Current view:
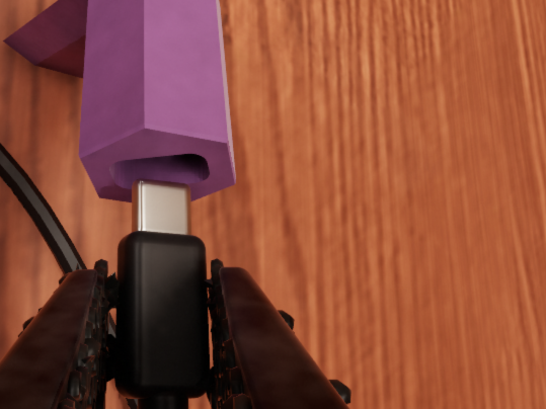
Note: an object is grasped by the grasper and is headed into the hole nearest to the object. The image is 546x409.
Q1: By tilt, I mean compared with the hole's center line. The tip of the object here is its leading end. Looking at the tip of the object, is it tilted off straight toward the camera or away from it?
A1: Toward
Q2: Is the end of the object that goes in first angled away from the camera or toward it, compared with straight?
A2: toward
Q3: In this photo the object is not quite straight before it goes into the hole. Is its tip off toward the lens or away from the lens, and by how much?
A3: Toward the lens, 13°
